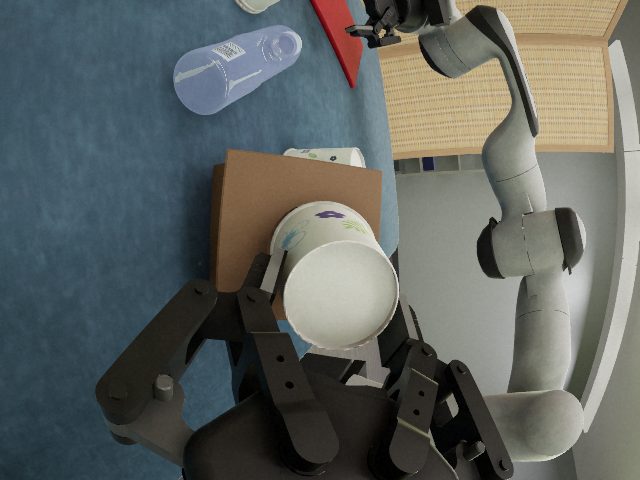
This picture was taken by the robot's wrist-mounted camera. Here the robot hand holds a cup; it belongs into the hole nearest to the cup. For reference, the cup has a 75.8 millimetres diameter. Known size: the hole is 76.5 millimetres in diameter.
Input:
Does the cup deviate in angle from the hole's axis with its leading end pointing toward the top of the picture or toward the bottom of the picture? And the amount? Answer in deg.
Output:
12.7° up
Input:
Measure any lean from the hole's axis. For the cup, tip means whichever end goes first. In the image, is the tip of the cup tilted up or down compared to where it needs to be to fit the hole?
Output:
up
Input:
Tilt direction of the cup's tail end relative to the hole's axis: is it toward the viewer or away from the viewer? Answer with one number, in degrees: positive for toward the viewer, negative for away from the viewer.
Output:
11.6
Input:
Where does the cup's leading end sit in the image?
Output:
(323, 253)
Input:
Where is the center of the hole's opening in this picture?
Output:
(317, 252)
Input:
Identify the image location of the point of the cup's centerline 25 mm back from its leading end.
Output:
(327, 263)
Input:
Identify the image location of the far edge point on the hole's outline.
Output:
(362, 259)
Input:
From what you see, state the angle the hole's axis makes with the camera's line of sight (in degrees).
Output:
18.2
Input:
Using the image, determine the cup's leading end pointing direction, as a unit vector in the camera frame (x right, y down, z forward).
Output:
[-0.09, -0.19, 0.98]
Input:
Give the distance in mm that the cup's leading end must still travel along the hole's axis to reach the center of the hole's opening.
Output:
15 mm
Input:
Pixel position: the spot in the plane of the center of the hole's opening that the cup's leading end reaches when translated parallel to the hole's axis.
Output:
(317, 252)
